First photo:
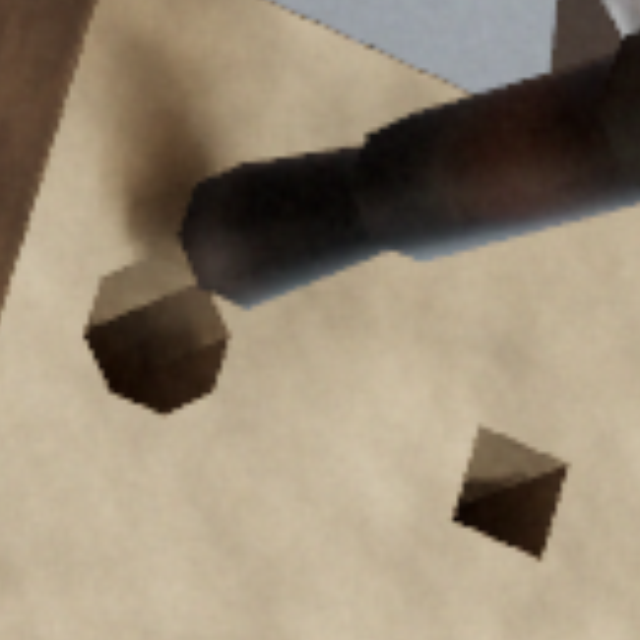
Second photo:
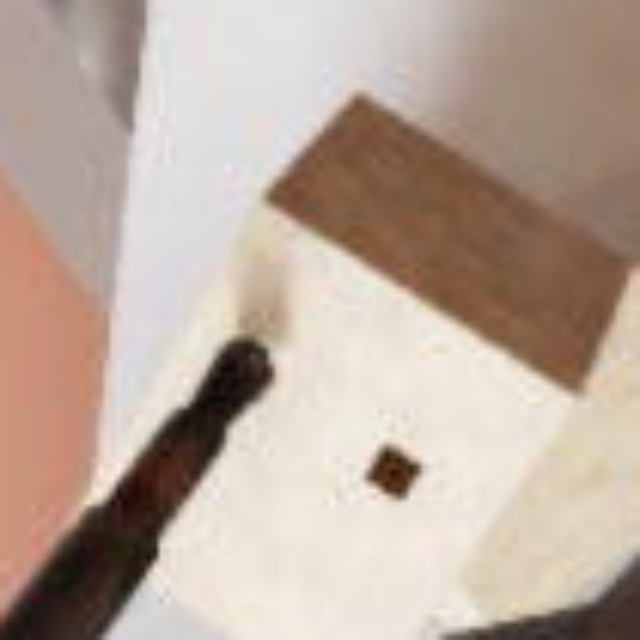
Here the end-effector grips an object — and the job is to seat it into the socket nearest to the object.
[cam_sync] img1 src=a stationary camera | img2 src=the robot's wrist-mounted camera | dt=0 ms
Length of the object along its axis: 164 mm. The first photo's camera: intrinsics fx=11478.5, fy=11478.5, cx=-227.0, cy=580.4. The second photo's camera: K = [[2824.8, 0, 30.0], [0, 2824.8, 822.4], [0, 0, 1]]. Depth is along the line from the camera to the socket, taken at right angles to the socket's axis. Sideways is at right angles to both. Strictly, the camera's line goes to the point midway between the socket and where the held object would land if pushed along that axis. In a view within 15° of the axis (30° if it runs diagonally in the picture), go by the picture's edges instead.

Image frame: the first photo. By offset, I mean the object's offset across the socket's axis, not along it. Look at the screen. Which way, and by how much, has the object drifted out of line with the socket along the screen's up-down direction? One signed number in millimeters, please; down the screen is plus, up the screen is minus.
-3 mm

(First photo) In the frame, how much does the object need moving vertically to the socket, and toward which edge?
3 mm, toward the bottom edge

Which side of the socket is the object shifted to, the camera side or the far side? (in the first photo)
The far side, 3 mm.

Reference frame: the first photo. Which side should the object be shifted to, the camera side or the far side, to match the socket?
The camera side, 3 mm.

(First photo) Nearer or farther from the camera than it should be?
farther

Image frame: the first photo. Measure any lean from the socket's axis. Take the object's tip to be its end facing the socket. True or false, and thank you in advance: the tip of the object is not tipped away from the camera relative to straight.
False

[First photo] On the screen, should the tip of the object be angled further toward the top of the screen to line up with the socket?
No
